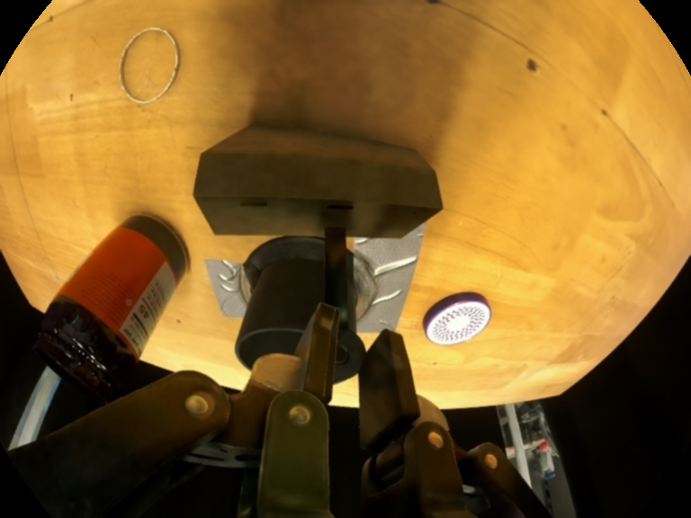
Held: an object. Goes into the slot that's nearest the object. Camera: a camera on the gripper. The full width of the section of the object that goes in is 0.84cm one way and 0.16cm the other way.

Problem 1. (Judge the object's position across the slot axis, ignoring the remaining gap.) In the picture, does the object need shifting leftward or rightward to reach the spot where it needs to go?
It needs shifting rightward.

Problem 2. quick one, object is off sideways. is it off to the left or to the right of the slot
to the left

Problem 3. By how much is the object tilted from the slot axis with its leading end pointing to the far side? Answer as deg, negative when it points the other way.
-6

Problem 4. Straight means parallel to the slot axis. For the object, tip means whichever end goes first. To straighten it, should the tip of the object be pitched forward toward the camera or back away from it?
The tip should be pitched back away from the camera.
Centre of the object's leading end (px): [335, 226]
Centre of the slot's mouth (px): [340, 207]
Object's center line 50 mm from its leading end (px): [339, 360]
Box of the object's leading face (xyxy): [324, 226, 345, 227]
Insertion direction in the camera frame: [-0.06, -0.97, 0.23]
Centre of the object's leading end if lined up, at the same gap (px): [341, 226]
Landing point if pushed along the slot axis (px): [334, 207]
